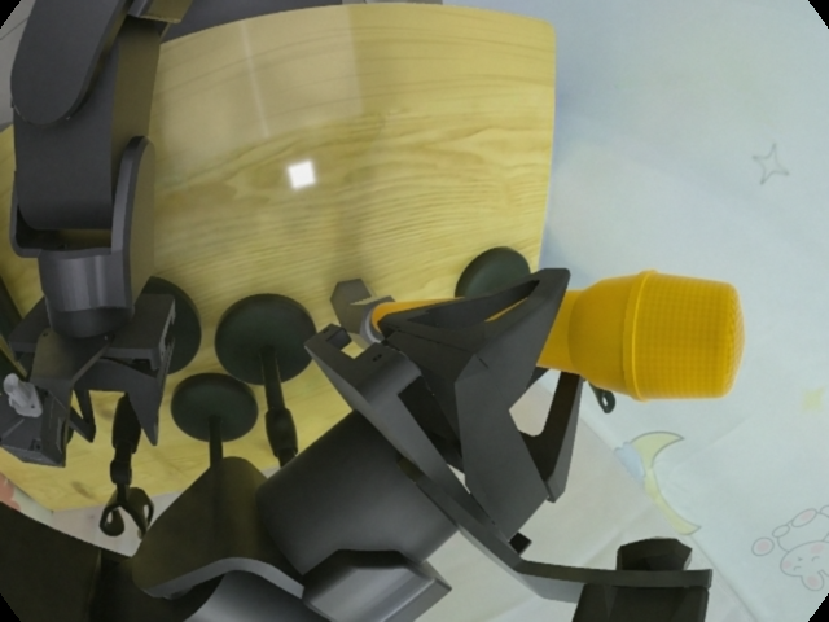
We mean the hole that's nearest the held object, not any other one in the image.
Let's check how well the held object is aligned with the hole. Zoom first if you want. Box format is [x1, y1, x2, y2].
[320, 260, 450, 390]
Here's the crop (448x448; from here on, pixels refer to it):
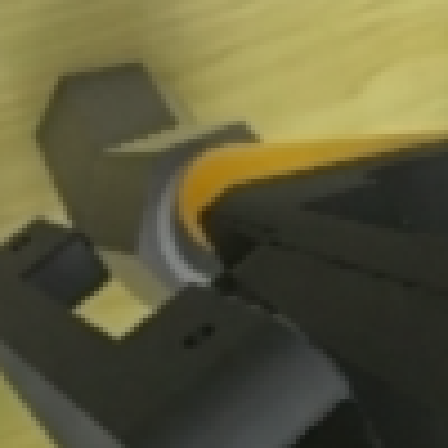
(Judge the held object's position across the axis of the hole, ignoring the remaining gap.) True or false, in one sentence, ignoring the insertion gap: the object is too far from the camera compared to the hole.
False, it is not too far from the camera.
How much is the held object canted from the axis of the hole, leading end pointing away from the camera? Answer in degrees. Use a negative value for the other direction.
-0.3
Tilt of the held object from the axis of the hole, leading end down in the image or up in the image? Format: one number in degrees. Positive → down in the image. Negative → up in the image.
-0.3
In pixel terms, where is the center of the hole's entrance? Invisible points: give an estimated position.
(225, 221)
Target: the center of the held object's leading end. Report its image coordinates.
(223, 199)
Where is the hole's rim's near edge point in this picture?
(170, 217)
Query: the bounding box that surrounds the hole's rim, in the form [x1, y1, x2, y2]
[170, 161, 277, 281]
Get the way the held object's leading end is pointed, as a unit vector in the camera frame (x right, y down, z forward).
[-0.53, -0.02, 0.85]
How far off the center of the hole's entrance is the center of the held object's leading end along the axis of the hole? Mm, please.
11.0 mm
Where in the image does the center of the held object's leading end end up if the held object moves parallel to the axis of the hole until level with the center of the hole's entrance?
(202, 198)
